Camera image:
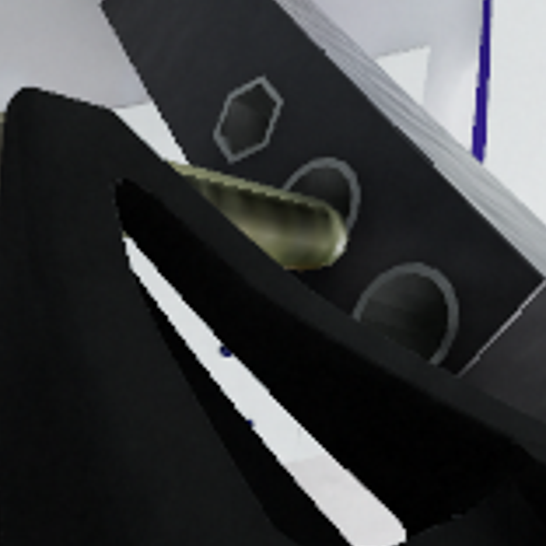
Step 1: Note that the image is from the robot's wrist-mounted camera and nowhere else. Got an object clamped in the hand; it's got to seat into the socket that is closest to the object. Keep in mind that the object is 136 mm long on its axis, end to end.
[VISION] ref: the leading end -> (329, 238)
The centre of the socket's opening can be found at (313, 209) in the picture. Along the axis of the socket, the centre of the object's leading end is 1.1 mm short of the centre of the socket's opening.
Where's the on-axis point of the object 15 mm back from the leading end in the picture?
(263, 225)

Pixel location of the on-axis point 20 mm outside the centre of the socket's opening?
(226, 169)

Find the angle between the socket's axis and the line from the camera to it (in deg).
45 deg

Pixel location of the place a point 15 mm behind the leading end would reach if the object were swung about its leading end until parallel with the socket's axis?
(263, 210)

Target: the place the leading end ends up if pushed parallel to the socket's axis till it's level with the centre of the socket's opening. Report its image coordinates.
(333, 240)

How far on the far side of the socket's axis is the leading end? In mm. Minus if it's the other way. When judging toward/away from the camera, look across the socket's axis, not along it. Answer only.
-7

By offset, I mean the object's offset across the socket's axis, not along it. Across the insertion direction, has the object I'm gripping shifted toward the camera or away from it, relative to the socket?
It has shifted toward the camera.

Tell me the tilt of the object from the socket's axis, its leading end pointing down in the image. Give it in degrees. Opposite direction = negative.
-7

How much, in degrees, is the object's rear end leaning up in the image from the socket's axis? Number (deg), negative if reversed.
-7
